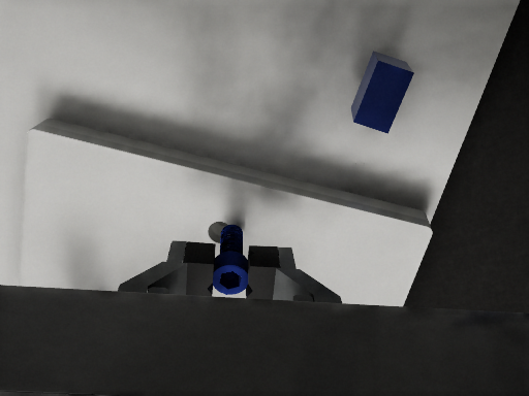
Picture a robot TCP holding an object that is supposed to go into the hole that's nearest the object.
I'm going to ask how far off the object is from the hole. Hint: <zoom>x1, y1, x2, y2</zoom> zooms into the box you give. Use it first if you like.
<zoom>170, 180, 280, 290</zoom>
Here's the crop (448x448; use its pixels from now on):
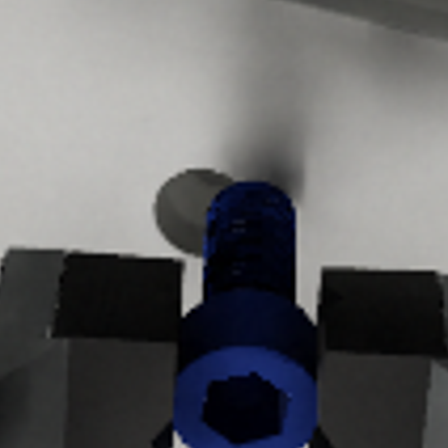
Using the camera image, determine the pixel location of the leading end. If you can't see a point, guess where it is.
[251, 214]
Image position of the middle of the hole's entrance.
[203, 213]
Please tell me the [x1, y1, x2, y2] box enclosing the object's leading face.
[206, 176, 295, 251]
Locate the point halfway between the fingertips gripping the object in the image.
[247, 328]
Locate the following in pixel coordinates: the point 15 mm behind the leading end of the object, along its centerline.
[248, 311]
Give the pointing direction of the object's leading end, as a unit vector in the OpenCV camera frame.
[-0.03, -0.50, 0.87]
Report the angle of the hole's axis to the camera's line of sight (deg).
29
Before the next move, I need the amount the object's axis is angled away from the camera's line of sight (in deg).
33
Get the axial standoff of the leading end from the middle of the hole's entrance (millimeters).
2
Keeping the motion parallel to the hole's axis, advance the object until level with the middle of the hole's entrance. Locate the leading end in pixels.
[255, 201]
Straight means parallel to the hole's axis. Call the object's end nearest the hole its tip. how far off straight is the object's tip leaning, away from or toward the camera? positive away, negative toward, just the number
-3°
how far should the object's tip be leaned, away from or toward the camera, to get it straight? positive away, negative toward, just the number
+3°
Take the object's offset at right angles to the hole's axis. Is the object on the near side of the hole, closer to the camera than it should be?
Yes
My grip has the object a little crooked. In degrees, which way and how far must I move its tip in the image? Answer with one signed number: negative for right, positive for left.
-8°
